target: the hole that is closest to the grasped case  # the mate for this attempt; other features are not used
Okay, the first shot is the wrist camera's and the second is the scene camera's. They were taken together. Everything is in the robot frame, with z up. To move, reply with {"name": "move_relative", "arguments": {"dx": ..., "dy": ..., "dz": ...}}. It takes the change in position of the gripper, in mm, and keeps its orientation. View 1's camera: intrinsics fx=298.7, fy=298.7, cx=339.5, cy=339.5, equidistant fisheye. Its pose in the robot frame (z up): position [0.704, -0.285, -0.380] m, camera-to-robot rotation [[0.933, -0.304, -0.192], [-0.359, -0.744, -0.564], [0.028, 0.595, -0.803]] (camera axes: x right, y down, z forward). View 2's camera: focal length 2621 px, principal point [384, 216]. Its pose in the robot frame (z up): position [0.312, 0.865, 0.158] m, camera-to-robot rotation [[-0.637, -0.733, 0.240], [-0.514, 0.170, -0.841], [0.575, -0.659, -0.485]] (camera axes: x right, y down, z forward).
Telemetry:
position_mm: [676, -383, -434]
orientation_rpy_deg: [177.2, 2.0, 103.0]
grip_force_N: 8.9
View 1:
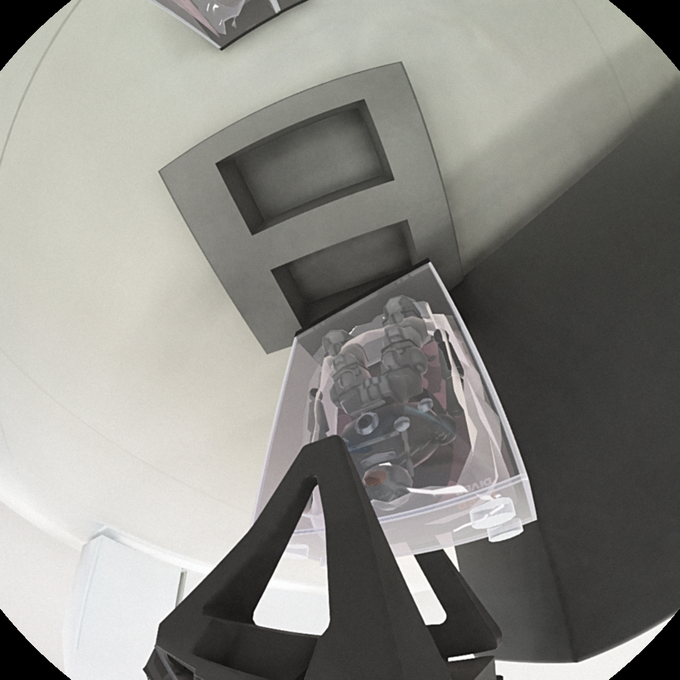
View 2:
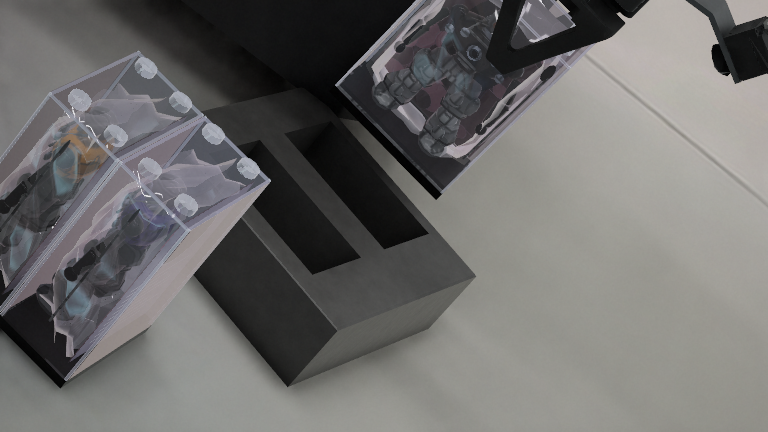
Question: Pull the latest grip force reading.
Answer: 8.9 N

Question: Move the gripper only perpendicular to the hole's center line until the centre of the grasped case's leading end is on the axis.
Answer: {"name": "move_relative", "arguments": {"dx": -8, "dy": 20, "dz": 0}}

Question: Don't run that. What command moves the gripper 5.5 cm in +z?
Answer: {"name": "move_relative", "arguments": {"dx": 0, "dy": 0, "dz": 55}}
